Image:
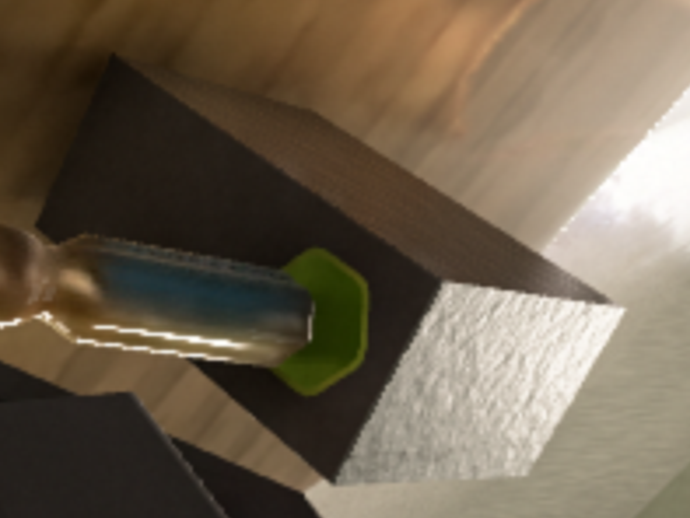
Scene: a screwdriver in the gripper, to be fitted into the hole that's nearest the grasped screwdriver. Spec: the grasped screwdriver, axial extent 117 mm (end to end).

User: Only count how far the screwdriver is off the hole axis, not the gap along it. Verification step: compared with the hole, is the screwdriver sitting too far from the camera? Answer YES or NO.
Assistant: YES

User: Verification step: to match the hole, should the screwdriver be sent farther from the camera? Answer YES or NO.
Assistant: NO

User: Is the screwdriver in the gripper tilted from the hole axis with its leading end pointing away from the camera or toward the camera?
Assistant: Toward

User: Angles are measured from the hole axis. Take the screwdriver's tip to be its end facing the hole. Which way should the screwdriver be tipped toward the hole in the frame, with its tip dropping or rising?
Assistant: rising
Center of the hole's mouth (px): (311, 321)
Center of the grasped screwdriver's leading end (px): (293, 320)
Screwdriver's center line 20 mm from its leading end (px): (187, 304)
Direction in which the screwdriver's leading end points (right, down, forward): [0.75, 0.14, 0.64]
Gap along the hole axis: 2 mm
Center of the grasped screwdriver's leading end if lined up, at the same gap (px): (302, 320)
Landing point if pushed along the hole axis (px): (302, 321)
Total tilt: 8°
